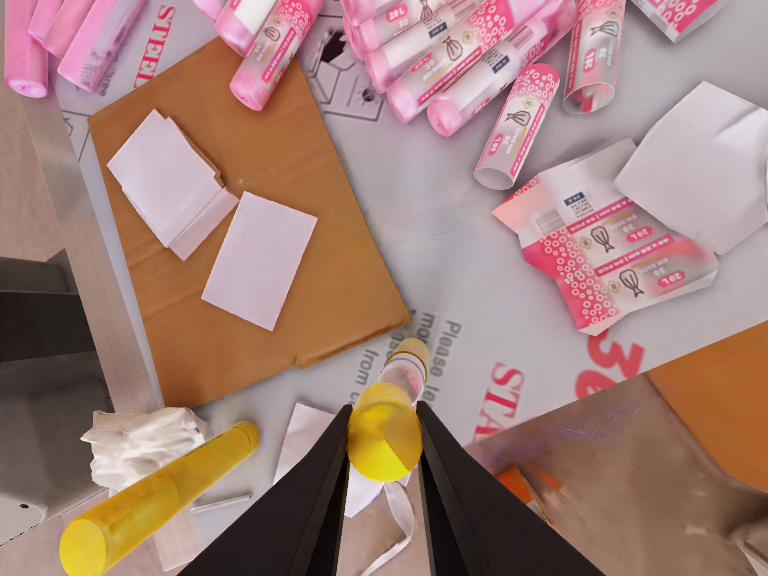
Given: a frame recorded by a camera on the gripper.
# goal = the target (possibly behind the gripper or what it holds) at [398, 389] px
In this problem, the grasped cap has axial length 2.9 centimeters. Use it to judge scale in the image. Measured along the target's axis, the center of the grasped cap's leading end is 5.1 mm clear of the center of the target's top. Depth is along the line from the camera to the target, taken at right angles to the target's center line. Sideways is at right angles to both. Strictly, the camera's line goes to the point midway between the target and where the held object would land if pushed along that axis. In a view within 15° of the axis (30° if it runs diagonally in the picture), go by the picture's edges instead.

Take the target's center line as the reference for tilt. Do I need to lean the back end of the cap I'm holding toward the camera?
No.
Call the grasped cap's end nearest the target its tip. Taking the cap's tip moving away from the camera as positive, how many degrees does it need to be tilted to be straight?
-9°
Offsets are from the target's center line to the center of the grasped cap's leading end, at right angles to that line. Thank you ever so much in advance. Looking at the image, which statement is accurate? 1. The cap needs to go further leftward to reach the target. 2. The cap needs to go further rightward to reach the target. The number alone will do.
2
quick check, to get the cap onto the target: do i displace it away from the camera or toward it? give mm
toward the camera, 11 mm
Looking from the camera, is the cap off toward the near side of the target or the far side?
Far side
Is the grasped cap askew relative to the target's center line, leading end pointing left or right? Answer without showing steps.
left
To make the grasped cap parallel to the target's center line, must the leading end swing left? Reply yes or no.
no
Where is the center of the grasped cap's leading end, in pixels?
(383, 413)
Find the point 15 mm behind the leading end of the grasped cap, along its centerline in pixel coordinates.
(383, 425)
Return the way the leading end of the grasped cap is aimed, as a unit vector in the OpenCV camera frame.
[-0.01, 0.16, 0.99]
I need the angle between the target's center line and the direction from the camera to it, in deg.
18
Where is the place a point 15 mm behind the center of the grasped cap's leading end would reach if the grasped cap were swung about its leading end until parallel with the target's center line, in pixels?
(376, 428)
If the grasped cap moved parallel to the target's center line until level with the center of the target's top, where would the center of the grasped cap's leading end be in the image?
(385, 409)
